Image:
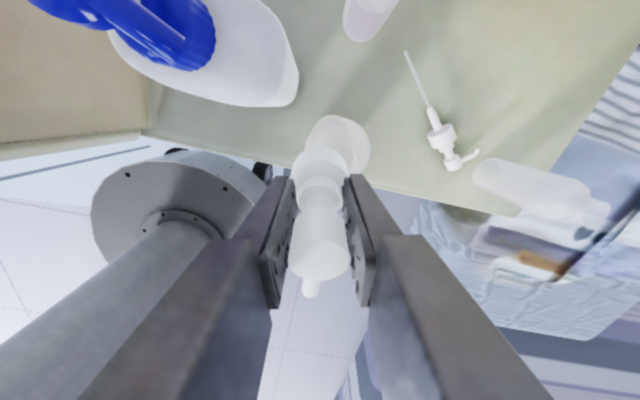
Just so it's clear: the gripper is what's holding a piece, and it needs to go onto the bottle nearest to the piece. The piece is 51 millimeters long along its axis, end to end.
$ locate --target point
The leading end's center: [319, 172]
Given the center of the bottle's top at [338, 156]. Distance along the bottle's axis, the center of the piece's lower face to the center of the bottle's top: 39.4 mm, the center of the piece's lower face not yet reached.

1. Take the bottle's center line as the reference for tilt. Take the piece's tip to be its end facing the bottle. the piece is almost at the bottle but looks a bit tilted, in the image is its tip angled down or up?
its tip is angled up.

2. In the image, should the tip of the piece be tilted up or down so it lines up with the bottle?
down

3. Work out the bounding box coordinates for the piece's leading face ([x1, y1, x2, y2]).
[292, 146, 346, 194]

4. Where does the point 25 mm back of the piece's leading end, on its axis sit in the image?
[318, 205]

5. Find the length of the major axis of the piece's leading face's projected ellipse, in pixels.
55

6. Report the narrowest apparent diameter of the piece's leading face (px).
48

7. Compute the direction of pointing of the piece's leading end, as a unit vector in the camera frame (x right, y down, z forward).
[0.01, -0.59, 0.81]

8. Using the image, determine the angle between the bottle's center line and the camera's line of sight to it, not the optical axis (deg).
12.4

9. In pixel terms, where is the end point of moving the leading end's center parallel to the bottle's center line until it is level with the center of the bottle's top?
[320, 155]
